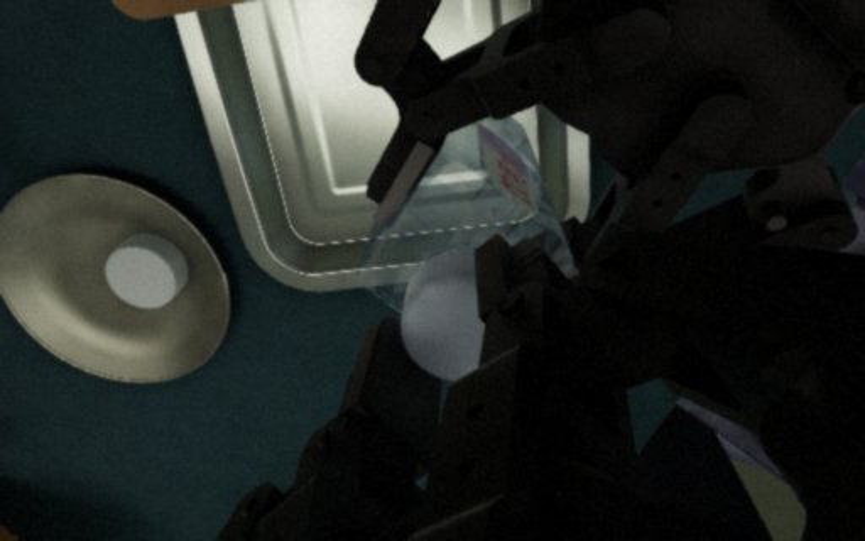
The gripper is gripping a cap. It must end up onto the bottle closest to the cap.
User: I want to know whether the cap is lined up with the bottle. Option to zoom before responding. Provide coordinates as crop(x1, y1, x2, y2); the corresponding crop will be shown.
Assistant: crop(310, 160, 570, 420)
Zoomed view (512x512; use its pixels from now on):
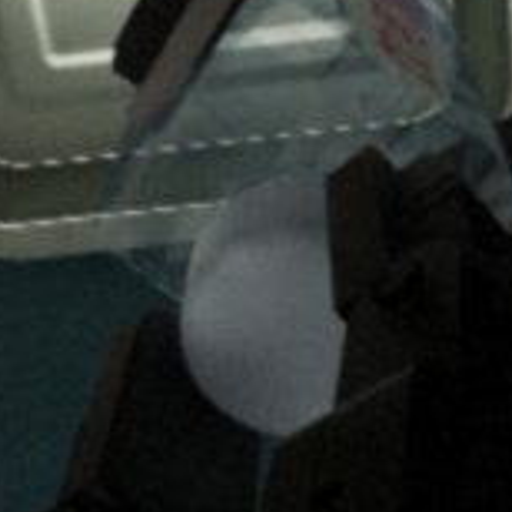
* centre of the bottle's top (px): (301, 235)
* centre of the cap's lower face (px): (299, 280)
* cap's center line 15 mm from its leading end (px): (298, 336)
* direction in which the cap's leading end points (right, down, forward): [0.05, -0.39, 0.92]
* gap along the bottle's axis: 1.3 cm
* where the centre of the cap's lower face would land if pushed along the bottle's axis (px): (299, 235)
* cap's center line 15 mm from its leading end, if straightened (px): (299, 344)
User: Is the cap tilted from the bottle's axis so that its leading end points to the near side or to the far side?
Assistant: far side
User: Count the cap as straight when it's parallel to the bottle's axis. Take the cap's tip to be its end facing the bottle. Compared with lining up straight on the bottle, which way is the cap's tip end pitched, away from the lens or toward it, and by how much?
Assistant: Away from the lens, 4°
